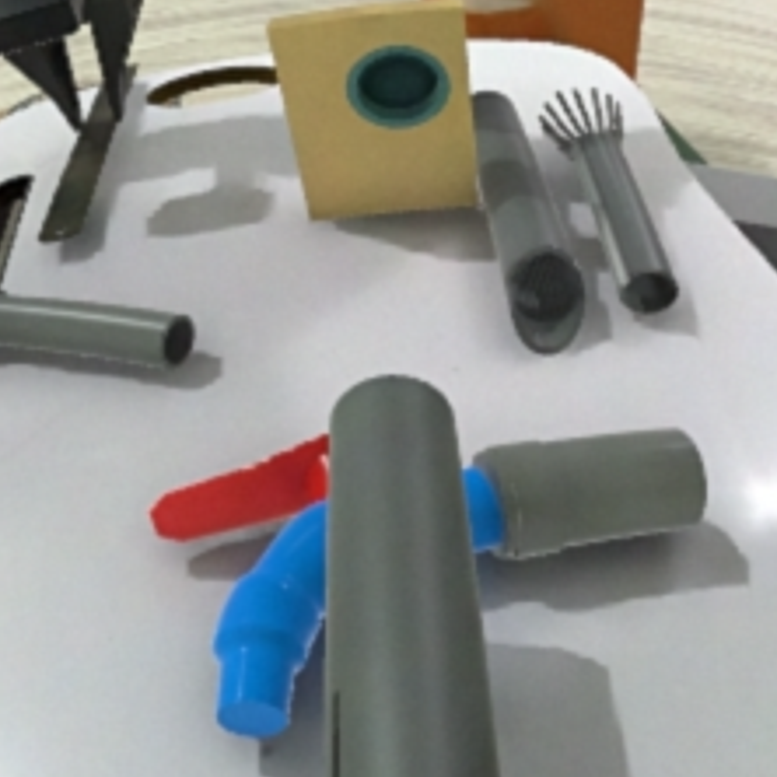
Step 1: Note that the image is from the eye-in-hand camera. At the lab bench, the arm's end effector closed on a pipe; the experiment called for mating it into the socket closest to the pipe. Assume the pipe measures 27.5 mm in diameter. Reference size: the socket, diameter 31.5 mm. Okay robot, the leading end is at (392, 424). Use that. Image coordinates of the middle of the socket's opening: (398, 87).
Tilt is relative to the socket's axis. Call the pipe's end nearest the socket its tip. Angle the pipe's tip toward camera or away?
toward
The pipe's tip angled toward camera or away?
away
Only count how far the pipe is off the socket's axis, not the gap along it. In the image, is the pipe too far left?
Yes
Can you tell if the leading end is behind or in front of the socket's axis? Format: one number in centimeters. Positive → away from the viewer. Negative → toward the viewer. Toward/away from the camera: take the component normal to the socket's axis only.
1.0
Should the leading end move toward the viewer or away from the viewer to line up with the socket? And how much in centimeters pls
1.0 cm toward
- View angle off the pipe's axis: 34.7°
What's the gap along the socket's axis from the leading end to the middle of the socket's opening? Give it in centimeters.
Can't tell exactly from this far: about 18.4 to 22.4 cm. A closer look would settle it.
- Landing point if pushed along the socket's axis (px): (386, 108)
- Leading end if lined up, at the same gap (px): (412, 390)
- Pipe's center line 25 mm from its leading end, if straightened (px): (393, 499)
